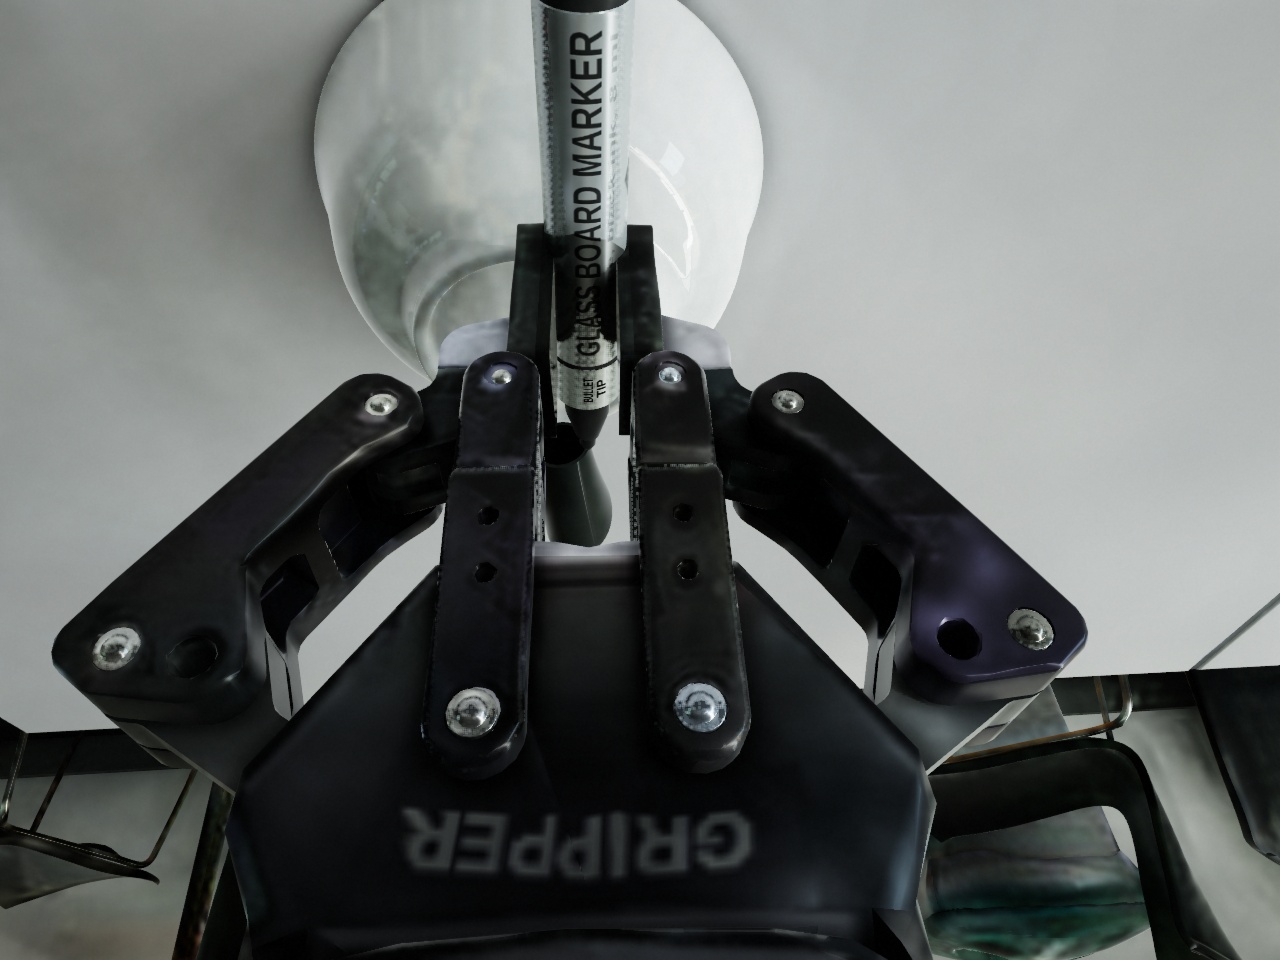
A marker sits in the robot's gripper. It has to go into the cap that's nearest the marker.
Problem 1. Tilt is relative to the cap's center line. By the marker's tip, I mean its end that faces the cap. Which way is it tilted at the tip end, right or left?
left
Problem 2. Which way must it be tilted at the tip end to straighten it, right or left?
right
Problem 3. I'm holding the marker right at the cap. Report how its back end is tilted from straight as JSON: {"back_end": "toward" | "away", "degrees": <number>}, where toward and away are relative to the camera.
{"back_end": "toward", "degrees": 2.8}
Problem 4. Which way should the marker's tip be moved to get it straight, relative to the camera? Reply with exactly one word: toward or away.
toward
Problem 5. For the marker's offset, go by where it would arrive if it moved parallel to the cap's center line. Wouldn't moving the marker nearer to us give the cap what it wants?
No
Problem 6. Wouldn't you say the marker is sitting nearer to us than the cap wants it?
Yes
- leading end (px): (587, 448)
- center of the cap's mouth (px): (560, 444)
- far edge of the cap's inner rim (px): (556, 425)
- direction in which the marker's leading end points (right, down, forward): [-0.04, 0.58, 0.81]
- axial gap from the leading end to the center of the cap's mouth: 7 mm
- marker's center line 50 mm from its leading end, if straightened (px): (560, 290)
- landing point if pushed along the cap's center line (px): (591, 466)
